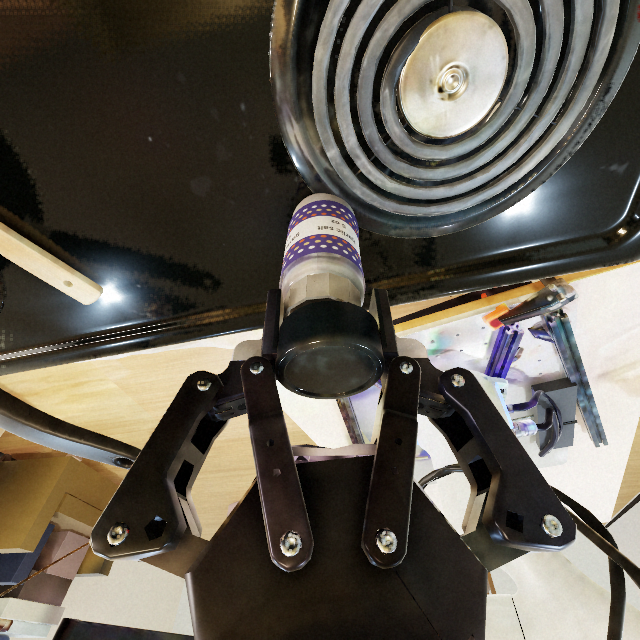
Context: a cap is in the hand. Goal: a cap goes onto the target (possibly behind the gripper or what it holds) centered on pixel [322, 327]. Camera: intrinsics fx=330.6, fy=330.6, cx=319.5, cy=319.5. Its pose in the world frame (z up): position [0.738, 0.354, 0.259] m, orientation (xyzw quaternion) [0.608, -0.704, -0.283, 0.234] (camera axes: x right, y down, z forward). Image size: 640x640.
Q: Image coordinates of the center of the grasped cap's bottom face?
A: [329, 334]

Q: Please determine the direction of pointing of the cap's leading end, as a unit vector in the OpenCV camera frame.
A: [-0.01, -0.74, 0.67]

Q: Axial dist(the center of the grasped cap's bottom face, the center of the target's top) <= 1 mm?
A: no

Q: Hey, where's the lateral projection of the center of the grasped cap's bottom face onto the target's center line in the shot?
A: [322, 339]

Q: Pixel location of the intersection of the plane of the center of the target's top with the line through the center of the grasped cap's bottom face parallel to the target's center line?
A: [329, 322]

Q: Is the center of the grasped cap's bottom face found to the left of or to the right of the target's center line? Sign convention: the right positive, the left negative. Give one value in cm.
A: 0.31

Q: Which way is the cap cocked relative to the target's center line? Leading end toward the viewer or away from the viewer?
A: toward

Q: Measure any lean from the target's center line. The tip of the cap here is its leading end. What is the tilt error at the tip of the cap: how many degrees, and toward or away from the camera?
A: 4.6° toward the camera

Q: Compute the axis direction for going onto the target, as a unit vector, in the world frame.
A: [0.00, 0.00, -1.00]

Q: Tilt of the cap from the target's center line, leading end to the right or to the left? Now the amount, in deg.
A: left, 1.0 degrees

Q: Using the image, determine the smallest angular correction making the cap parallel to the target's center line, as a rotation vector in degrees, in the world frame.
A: [0, 5, 0]

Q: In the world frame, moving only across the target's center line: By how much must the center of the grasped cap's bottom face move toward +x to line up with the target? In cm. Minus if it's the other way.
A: -0.30

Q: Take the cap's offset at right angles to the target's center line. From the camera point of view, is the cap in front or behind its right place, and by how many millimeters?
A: In front, 3.4 mm

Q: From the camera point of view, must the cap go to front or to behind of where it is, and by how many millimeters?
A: To behind, 3.4 mm

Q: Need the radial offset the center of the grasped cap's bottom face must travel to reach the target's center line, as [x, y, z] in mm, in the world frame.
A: [-3.0, 3.6, 0.0]
